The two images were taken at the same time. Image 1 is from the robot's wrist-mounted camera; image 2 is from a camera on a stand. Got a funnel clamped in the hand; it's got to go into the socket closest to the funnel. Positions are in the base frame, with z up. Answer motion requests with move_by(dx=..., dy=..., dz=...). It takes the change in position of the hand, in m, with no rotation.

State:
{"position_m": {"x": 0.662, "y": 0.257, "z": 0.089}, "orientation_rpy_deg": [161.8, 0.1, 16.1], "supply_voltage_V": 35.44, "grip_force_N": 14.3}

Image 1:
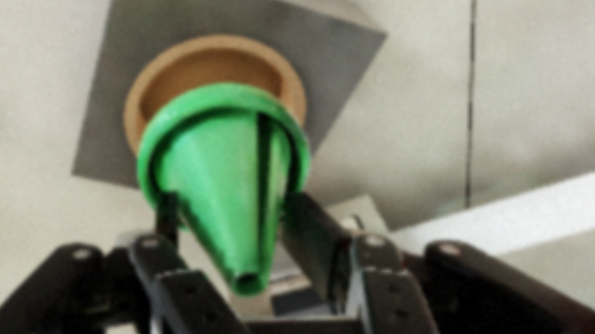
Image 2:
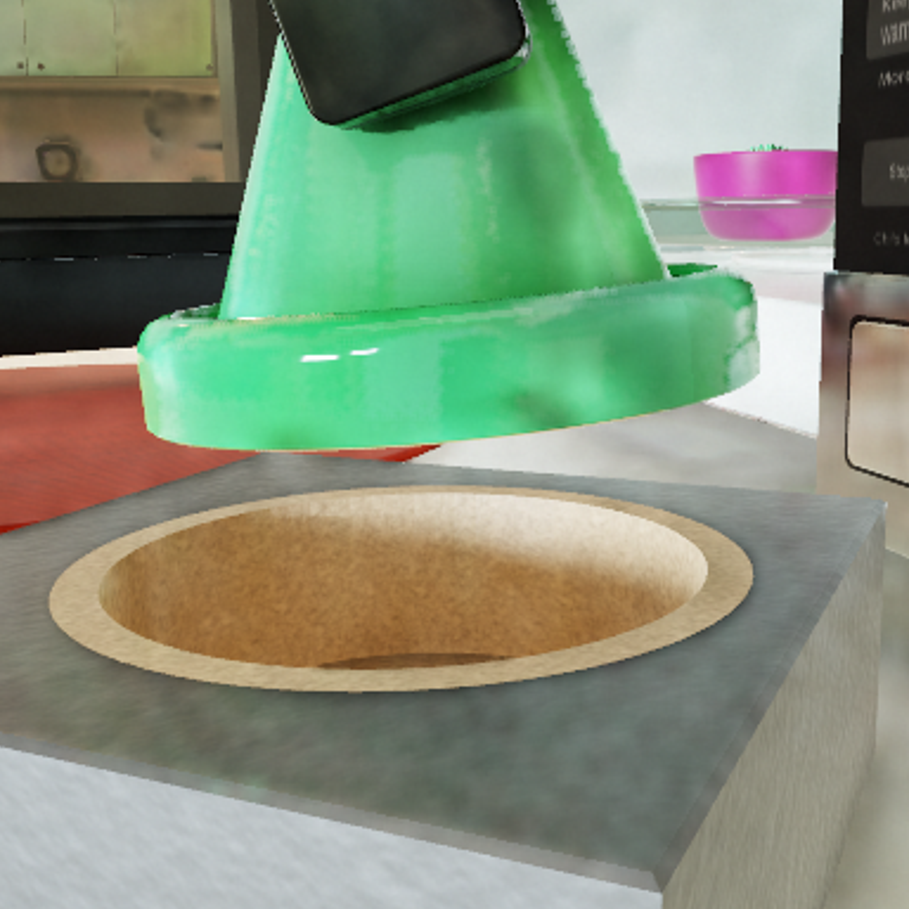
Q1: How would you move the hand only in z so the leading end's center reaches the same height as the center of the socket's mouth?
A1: move_by(dx=0.000, dy=0.000, dz=-0.020)

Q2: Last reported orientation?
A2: [161.8, 0.1, 16.1]
